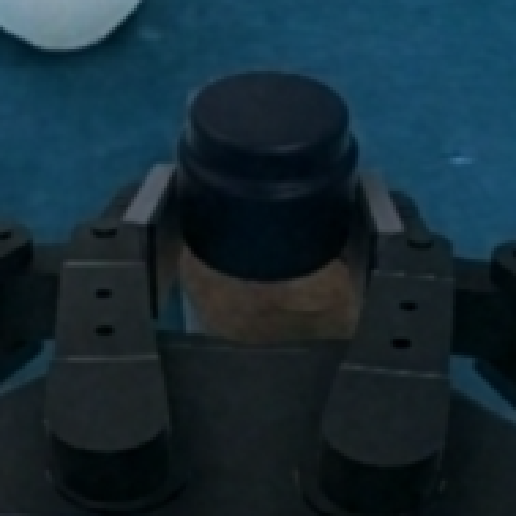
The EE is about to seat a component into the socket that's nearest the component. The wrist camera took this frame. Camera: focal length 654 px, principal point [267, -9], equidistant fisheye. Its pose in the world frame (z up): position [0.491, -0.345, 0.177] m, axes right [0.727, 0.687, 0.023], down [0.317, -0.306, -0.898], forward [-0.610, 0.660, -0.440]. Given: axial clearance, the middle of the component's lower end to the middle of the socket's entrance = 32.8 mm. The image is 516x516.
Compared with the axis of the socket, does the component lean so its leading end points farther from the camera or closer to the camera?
closer
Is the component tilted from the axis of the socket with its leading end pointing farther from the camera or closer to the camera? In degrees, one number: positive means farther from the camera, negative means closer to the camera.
-7
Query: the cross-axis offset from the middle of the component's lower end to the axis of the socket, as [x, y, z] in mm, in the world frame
[-4.4, 23.0, 0.0]
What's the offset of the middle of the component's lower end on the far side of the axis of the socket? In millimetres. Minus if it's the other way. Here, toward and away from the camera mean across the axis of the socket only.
-20.6
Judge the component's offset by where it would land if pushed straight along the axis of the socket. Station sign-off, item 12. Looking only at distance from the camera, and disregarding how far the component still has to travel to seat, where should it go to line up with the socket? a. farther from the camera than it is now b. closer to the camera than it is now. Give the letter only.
a
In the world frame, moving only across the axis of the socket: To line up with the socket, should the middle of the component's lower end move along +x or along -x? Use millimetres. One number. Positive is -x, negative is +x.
4.4
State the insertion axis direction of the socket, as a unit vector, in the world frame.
[0.00, 0.00, -1.00]
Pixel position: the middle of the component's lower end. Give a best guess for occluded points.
[264, 229]
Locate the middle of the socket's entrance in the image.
[305, 256]
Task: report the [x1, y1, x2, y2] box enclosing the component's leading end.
[181, 181, 347, 286]
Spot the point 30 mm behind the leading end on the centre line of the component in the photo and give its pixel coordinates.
[268, 122]
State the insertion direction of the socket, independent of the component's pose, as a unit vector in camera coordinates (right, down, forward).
[-0.02, 0.90, 0.44]
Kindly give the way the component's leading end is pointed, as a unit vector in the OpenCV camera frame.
[-0.03, 0.94, 0.33]
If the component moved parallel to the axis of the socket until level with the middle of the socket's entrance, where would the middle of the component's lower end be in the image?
[262, 308]
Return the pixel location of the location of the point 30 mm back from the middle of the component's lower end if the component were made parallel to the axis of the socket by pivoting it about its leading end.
[267, 132]
